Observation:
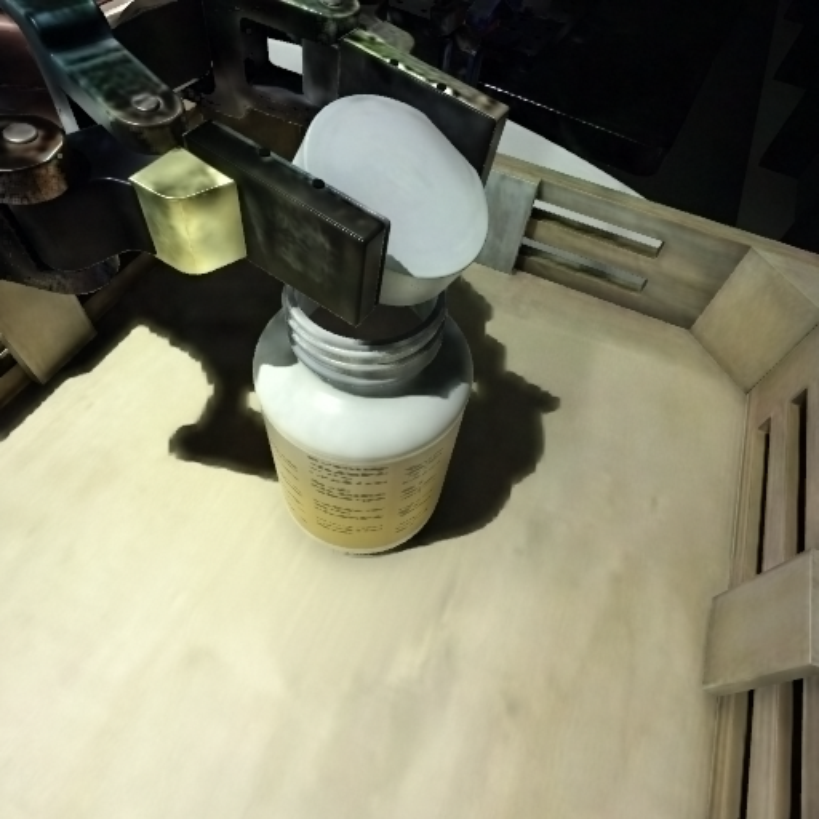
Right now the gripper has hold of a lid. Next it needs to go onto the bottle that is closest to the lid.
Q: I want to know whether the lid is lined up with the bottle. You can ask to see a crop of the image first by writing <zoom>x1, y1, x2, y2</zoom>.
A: <zoom>160, 60, 530, 430</zoom>
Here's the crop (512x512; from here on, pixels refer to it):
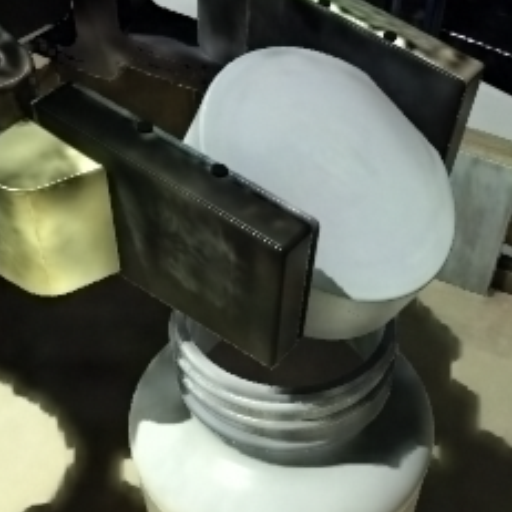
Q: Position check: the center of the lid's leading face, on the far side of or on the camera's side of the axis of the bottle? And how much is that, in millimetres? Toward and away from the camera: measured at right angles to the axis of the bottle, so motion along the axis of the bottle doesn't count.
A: Far side, 8.5 mm
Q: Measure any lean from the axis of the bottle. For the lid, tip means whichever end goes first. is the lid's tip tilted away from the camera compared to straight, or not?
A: yes
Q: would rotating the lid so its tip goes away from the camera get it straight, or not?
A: no
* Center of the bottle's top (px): [288, 311]
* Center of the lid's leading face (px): [304, 217]
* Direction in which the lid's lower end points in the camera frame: [-0.46, 0.26, 0.85]
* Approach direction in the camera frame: [-0.08, 0.56, 0.83]
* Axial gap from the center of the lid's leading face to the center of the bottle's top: 11.2 mm
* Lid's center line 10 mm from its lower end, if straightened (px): [306, 157]
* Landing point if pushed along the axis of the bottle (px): [301, 275]
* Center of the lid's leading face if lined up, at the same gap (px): [290, 254]
